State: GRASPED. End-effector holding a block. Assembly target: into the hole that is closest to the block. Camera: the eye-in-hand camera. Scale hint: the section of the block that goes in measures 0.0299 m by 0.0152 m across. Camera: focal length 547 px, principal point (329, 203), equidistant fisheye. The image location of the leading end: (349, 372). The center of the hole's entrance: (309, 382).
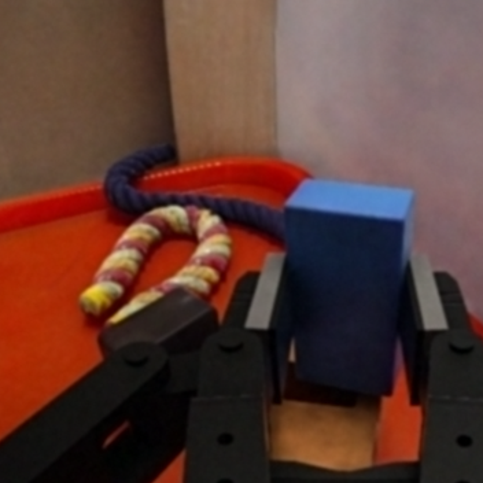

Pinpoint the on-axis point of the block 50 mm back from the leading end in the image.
(348, 232)
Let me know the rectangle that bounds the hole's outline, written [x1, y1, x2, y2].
[252, 358, 362, 408]
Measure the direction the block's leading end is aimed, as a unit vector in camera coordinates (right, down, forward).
[0.03, 0.88, 0.47]
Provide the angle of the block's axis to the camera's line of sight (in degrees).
44 degrees
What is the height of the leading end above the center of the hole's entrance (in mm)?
5 mm
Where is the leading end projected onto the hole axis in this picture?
(308, 371)
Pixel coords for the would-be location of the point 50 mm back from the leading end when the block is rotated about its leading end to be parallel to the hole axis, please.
(353, 230)
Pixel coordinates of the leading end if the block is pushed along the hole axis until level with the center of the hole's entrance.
(349, 383)
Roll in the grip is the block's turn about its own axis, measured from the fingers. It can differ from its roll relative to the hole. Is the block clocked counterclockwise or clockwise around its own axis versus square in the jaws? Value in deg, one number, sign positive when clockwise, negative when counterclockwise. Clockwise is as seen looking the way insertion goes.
15
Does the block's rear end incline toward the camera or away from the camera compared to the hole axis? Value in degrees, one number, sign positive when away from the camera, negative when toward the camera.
-1
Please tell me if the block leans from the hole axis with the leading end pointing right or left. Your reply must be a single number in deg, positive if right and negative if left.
1
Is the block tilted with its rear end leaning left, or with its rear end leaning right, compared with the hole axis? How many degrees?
left, 1 degree
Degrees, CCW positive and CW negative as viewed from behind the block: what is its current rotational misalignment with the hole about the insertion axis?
-8°
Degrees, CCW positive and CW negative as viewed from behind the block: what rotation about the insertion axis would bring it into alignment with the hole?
8°
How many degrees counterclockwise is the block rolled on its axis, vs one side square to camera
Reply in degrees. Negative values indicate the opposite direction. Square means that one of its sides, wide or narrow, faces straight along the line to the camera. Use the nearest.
-16
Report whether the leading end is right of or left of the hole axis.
right
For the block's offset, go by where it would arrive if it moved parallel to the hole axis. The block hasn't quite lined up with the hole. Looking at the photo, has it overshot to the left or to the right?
It has overshot to the right.
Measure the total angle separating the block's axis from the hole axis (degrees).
2 degrees
